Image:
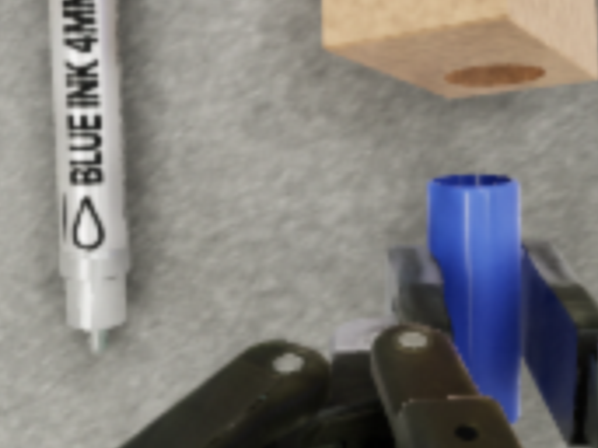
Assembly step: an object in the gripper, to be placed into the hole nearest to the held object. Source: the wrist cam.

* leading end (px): [472, 180]
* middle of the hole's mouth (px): [493, 76]
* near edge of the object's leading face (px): [471, 187]
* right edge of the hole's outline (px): [545, 73]
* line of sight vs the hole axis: 78°
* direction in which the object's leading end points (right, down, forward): [-0.04, -0.99, -0.11]
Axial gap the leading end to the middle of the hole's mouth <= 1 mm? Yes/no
no
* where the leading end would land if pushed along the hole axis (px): [468, 74]
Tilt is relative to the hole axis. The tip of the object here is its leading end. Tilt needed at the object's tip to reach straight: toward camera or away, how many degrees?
Away, 14°
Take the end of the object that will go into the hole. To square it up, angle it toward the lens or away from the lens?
Away from the lens
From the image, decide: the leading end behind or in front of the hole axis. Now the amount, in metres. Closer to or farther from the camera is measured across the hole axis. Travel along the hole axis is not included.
Unclear from this view: somewhere between 0.0090 m in front and 0.0040 m behind. I'd look again from closer, or from another side.
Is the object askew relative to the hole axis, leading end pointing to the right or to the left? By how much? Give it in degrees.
1° right
